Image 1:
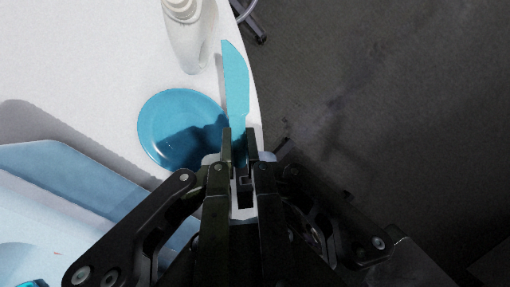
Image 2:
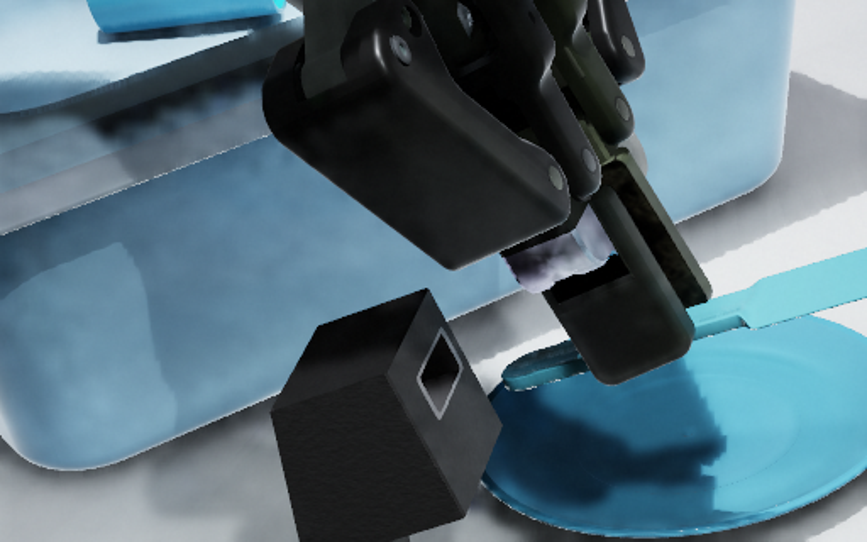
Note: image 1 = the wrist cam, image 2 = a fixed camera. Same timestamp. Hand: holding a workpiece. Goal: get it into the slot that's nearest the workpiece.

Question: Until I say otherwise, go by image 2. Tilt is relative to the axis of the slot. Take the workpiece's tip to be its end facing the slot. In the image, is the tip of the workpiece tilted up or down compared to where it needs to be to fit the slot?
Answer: up

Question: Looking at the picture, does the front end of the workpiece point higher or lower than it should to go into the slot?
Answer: higher

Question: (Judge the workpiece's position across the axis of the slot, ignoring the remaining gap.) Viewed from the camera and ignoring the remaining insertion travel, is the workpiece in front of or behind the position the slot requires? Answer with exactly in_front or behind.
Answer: behind

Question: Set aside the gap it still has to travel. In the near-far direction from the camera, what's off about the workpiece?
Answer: It's too far from the camera.
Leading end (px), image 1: [239, 167]
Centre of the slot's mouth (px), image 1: [251, 179]
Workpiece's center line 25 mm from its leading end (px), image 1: [238, 146]
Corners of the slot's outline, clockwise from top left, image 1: [240, 176], [260, 175], [261, 182], [241, 184]
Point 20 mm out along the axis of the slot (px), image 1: [250, 164]
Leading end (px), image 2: [504, 377]
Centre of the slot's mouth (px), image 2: [440, 373]
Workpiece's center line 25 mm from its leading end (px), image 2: [613, 345]
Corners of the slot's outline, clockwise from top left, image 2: [441, 332], [460, 368], [439, 415], [419, 378]
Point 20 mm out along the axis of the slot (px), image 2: [527, 344]
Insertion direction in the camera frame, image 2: [-0.86, 0.30, 0.40]
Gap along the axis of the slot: 7.5 mm
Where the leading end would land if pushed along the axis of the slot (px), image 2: [472, 388]
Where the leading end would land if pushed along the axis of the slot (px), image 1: [240, 172]

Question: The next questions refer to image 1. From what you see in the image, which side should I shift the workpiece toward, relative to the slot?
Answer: The right

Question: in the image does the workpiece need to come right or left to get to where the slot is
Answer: right
